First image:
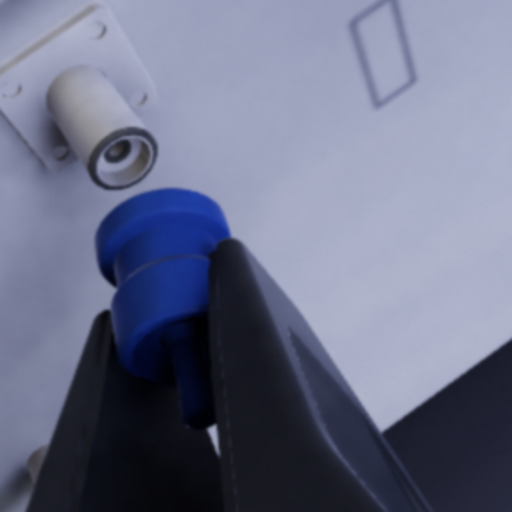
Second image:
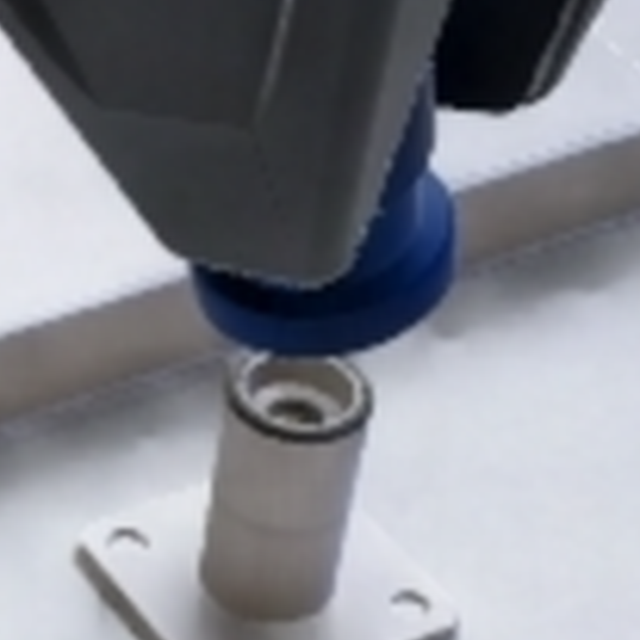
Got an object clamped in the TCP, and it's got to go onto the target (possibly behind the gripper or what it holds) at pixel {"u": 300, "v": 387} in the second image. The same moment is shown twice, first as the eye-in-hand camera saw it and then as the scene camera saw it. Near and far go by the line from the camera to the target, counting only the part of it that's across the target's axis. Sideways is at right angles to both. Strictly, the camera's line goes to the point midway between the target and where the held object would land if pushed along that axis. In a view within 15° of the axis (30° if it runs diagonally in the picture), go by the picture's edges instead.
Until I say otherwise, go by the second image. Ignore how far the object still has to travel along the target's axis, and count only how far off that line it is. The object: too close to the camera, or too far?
Too close

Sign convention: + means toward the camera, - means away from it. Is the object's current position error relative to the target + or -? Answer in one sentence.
The error is +.

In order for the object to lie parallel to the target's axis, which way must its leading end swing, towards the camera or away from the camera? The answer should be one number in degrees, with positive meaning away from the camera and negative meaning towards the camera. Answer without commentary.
-10

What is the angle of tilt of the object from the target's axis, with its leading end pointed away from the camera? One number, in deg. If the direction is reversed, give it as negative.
10
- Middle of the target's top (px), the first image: x=125, y=161
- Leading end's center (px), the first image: x=160, y=232
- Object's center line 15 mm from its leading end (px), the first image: x=188, y=354
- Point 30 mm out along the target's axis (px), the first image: x=263, y=356
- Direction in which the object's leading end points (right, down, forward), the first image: [-0.17, -0.68, 0.71]
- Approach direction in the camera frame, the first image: [-0.42, -0.56, 0.71]
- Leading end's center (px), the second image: x=324, y=268
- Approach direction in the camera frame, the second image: [-0.03, 0.71, 0.70]
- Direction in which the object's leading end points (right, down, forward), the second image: [0.22, 0.61, 0.76]
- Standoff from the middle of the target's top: 10.1 mm
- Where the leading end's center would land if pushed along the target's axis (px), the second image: x=299, y=412
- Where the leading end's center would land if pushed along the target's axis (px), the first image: x=122, y=177

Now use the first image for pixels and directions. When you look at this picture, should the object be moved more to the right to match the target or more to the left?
right

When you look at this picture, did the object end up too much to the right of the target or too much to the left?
left
